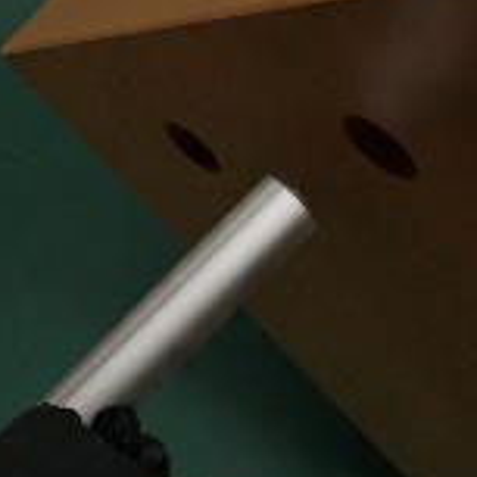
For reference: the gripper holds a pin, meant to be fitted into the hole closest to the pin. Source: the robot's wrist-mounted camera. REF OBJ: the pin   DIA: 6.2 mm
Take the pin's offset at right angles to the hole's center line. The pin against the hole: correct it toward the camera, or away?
toward the camera

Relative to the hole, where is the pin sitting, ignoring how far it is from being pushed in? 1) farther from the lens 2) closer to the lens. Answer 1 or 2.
1

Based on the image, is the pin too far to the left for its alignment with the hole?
Yes

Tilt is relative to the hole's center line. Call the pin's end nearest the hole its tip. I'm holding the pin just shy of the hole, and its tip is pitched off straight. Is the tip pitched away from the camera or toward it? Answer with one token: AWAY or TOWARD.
TOWARD

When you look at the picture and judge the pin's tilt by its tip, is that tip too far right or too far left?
The tip is too far right.
